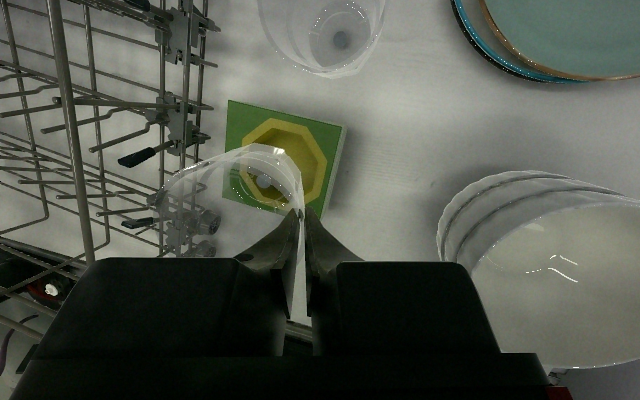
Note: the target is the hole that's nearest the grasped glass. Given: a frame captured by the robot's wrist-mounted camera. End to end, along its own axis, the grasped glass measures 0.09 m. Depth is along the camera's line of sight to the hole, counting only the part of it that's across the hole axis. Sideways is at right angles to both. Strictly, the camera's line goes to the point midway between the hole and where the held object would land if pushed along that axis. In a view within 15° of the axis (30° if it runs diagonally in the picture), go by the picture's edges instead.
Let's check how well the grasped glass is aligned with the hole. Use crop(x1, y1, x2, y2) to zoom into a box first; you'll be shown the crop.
crop(120, 80, 380, 340)
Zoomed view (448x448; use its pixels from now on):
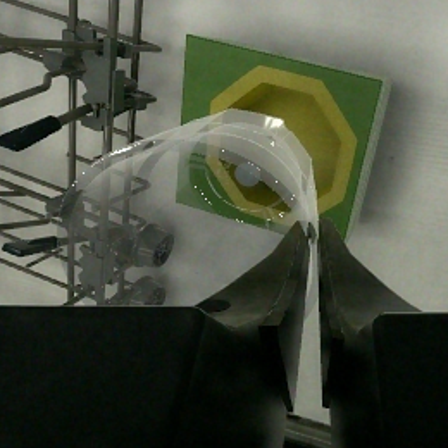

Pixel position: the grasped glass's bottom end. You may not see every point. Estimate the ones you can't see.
x=250, y=170

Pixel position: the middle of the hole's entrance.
x=277, y=151

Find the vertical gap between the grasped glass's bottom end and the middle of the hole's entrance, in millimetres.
18.2

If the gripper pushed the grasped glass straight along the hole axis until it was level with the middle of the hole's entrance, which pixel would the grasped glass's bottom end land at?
x=264, y=163

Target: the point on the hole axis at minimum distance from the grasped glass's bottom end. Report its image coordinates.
x=264, y=157

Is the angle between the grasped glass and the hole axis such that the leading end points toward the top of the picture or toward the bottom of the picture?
up

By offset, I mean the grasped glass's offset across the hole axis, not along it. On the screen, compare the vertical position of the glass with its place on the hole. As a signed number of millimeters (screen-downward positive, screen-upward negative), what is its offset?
+2.4 mm

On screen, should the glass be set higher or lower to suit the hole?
higher

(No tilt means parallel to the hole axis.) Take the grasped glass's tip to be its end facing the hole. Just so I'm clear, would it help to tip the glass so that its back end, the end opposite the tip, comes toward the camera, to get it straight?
No

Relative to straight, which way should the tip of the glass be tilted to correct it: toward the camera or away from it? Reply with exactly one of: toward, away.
toward

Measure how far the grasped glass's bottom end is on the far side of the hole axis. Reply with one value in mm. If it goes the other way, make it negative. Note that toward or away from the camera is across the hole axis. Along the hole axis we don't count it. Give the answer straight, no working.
10.8

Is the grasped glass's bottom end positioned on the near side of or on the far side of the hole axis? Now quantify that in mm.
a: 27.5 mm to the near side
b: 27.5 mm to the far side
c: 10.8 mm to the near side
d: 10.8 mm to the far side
d
